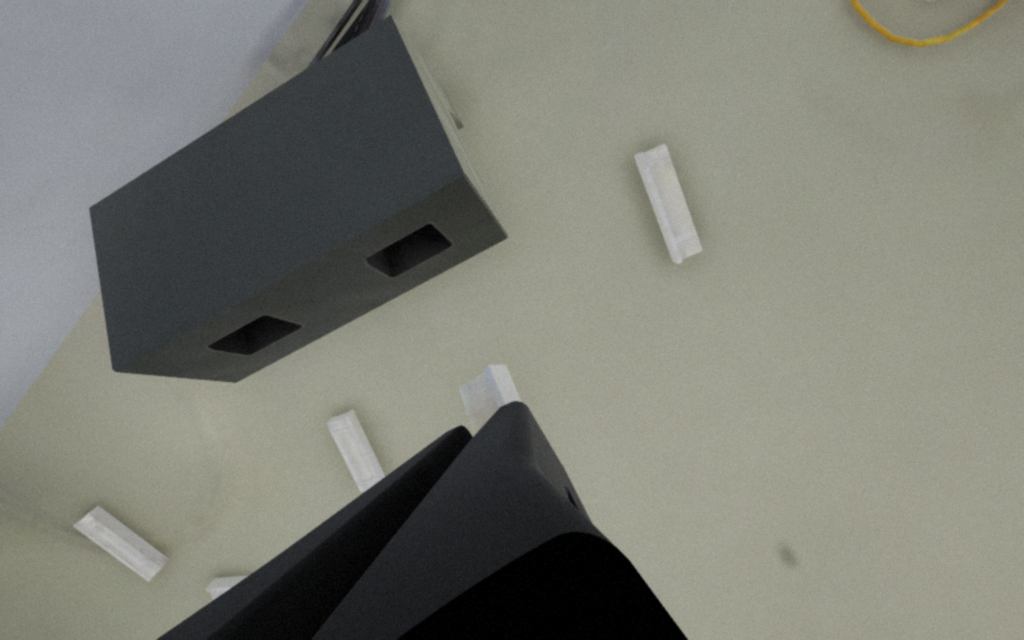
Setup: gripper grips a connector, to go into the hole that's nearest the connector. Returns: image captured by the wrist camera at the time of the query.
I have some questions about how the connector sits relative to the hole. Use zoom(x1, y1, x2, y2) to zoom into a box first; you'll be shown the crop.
zoom(330, 180, 590, 440)
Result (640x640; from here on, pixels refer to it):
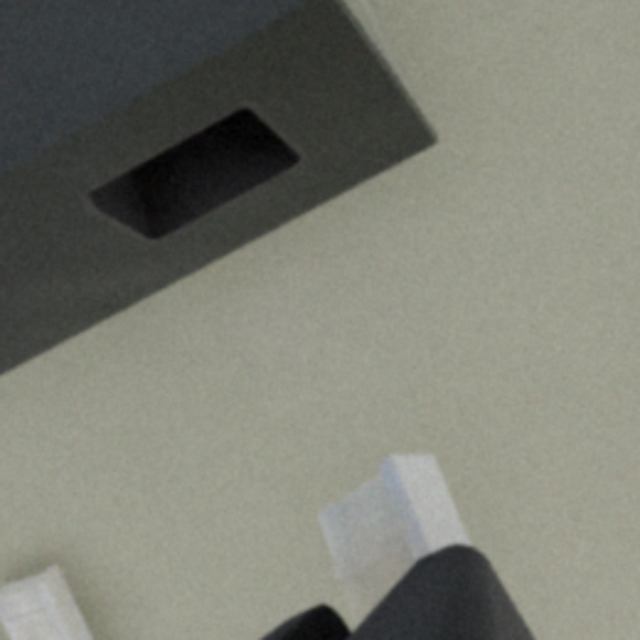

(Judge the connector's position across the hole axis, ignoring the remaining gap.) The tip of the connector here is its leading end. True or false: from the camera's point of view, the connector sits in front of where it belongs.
False

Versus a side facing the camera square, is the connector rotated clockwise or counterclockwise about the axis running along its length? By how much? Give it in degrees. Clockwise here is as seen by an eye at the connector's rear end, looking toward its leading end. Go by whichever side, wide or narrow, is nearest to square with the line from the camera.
35° counterclockwise

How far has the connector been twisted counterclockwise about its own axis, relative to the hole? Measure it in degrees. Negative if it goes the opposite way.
20

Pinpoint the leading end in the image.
(370, 479)

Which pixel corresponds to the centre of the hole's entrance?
(196, 178)

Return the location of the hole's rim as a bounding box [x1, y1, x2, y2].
[78, 105, 304, 241]

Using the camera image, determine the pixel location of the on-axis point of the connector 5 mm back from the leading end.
(398, 550)

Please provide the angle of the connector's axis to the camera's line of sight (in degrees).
76

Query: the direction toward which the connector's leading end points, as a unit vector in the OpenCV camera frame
[-0.38, -0.87, 0.33]

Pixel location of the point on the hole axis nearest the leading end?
(317, 486)

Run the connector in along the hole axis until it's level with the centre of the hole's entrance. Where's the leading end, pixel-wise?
(251, 188)

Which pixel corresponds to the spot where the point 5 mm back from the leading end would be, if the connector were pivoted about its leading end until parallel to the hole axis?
(399, 550)

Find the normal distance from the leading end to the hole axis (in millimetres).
5.1
